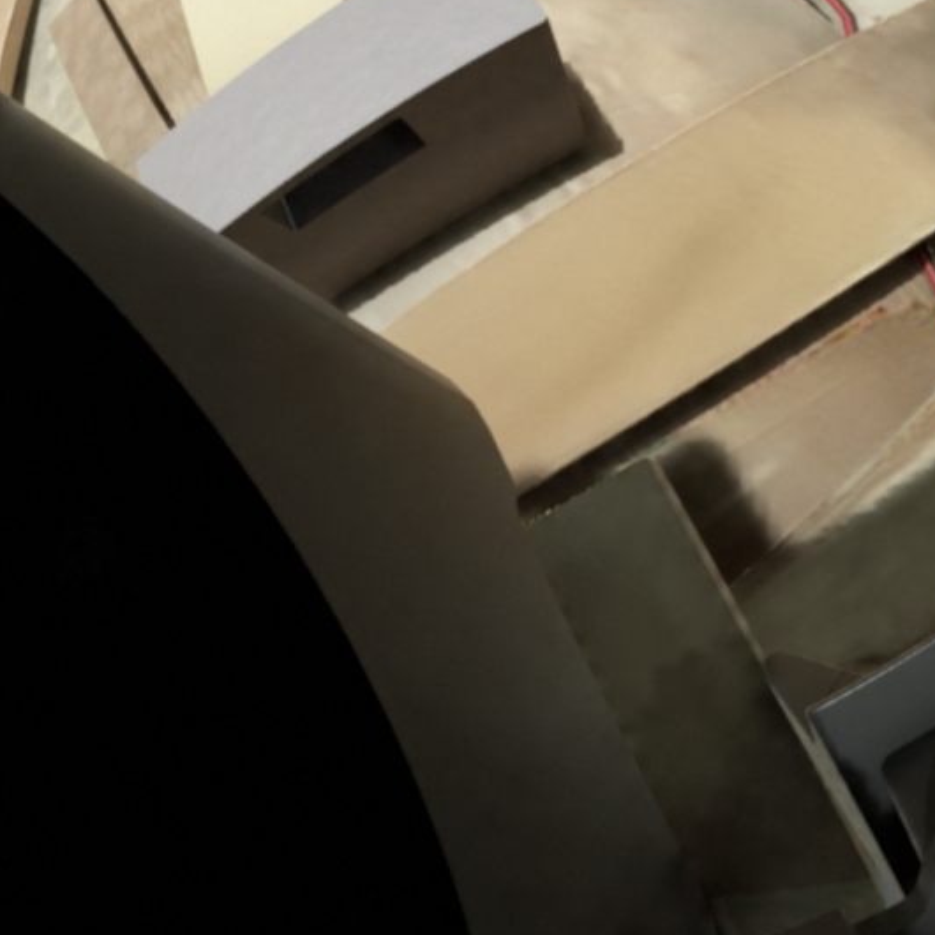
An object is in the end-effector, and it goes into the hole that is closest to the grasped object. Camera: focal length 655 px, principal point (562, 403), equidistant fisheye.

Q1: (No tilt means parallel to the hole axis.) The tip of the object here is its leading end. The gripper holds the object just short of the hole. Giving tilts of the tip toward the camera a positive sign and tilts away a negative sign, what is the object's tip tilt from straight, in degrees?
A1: -11°
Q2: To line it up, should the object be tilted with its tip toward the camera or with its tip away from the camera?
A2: Tilt it 11° with its tip toward the camera.
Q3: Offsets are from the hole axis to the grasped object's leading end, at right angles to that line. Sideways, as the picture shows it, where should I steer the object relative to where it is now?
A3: Further left
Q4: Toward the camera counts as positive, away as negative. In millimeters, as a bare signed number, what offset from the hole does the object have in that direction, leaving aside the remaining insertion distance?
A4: 9.5
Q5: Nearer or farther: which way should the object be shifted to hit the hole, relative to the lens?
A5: Farther
